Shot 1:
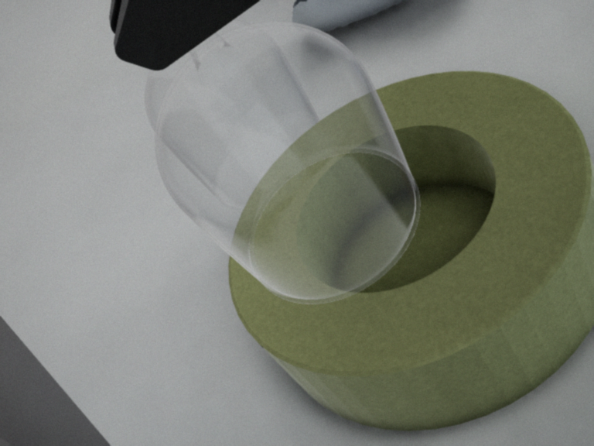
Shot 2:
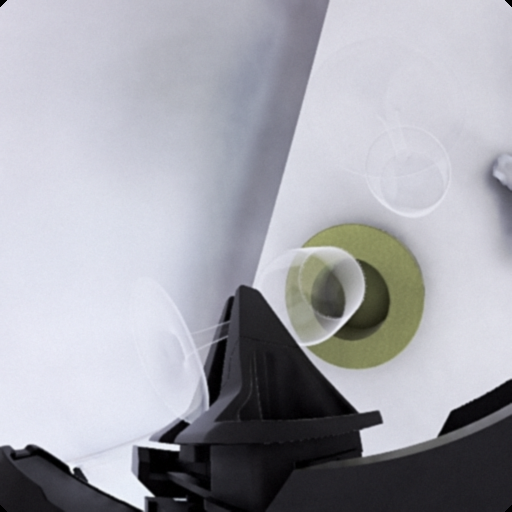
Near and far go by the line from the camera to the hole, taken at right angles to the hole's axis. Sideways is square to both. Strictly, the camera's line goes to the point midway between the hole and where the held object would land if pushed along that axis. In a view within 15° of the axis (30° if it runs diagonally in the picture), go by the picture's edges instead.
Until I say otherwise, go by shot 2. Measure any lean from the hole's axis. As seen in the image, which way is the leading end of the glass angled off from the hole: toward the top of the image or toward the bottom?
top

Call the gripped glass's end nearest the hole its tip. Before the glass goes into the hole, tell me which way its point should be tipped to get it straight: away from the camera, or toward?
Away

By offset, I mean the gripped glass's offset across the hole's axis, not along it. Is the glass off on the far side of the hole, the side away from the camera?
Yes

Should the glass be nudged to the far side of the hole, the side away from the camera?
No

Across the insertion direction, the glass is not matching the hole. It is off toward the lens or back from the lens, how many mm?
Back from the lens, 3.8 mm.

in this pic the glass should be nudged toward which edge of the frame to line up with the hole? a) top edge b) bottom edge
b

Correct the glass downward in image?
Yes
